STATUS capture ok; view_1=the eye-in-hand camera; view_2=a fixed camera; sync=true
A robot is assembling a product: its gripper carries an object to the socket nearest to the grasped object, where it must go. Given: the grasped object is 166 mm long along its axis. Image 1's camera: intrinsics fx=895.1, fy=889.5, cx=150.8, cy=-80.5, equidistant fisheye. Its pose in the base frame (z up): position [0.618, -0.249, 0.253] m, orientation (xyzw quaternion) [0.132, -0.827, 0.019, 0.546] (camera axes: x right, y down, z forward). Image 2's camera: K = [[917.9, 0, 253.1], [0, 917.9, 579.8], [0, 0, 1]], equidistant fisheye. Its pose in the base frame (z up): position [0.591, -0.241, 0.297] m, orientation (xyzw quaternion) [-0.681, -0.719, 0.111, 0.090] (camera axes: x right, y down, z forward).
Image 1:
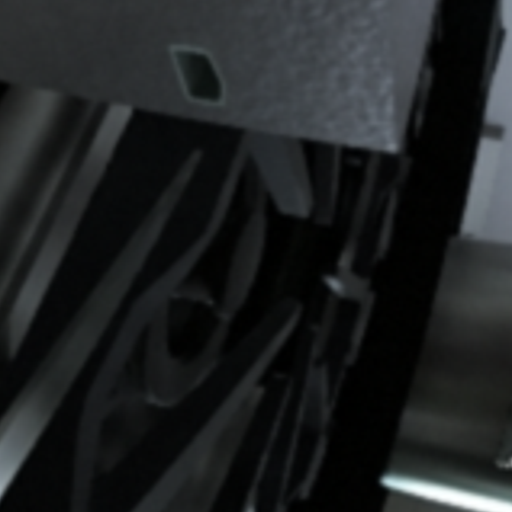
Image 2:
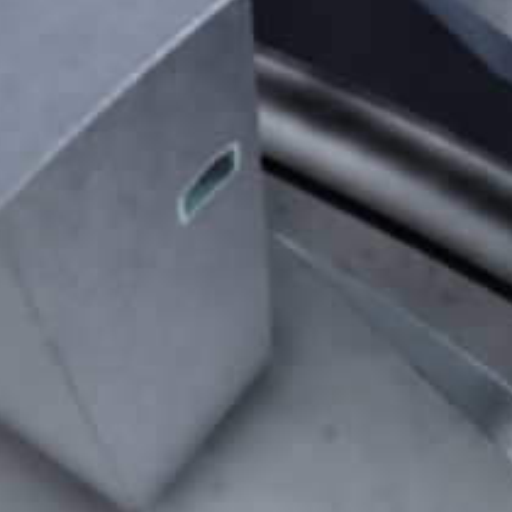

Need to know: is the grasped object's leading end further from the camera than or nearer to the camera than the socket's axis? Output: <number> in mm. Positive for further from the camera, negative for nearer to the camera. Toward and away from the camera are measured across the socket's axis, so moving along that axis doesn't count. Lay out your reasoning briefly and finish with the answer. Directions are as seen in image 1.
Image 1: leading end at x=199, y=150, socket at x=200, y=77
Image 2: leading end at x=271, y=233, socket at x=209, y=180
Let g be the gap along the axis, d the offset away from image 1's camera, and s the offset to the right in image 1
s ≈ 2.9 mm
In image 1 it looks 6.7 mm out along the axis: 0.85 g + 0.53 d - 0.01 s = 6.7
In image 2 it looks 1.7 mm across the axis (down is positive): -0.57 d - 0.82 s = 1.7
Solving: g = 12.4 mm, d = -7.2 mm
So: -7.2
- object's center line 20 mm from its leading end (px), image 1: x=96, y=317
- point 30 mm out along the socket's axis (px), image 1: x=94, y=313
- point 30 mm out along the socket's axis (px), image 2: x=444, y=314
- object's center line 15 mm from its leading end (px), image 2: x=393, y=323
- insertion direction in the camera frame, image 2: [-0.80, -0.57, 0.19]
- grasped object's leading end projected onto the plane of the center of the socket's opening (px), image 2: x=173, y=179
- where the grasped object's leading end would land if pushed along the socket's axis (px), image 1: x=238, y=54
